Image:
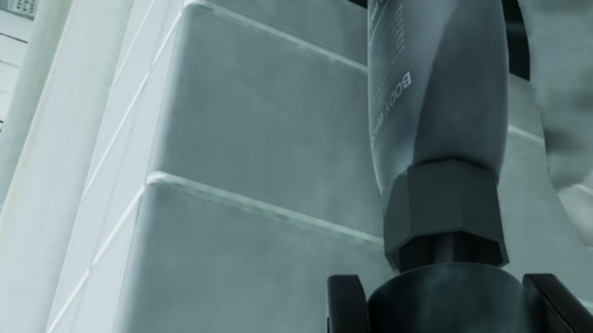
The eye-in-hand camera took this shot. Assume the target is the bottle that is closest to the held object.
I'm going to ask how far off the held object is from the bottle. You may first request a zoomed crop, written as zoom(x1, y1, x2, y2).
zoom(303, 43, 593, 333)
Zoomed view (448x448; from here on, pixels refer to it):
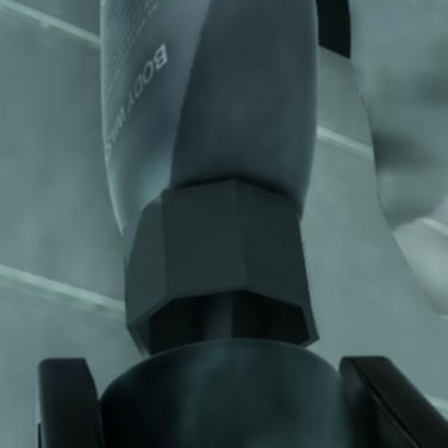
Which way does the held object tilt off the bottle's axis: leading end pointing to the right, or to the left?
Left
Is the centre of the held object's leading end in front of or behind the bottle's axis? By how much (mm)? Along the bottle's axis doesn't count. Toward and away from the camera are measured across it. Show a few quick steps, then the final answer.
Leading end at [217, 392], bottle at [224, 333]
Gap along the axis ≈ 14.8 mm
Pushed straight on, it lands at [209, 304]
Its miss has a component of 30.3 px toward the viewer
Scale that way ≈ 3.0 px/mm
Offset = 30.3 / 3.0 = 10.1 mm
=> 10.1 mm in front
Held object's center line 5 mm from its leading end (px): [221, 423]
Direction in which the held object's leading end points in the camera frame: [-0.01, -0.81, 0.59]
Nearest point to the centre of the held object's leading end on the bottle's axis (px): [232, 418]
